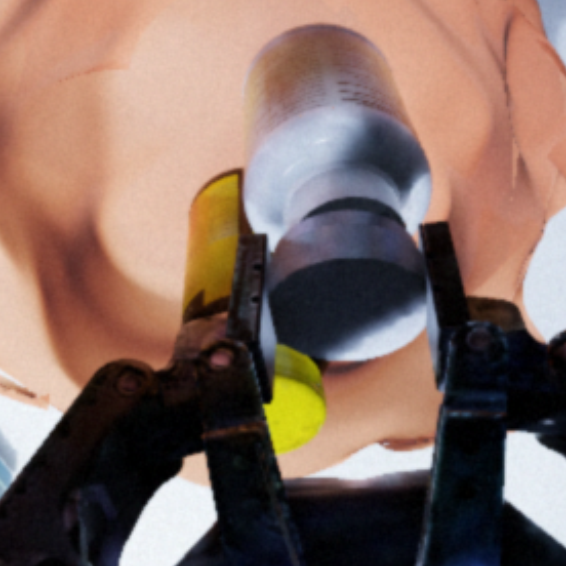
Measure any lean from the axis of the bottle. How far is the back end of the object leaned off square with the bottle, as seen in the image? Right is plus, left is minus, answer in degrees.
-6°

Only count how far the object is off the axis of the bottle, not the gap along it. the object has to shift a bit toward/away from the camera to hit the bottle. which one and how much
away, 6 mm

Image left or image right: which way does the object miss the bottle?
Image left

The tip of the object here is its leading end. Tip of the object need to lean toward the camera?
No

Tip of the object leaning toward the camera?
Yes
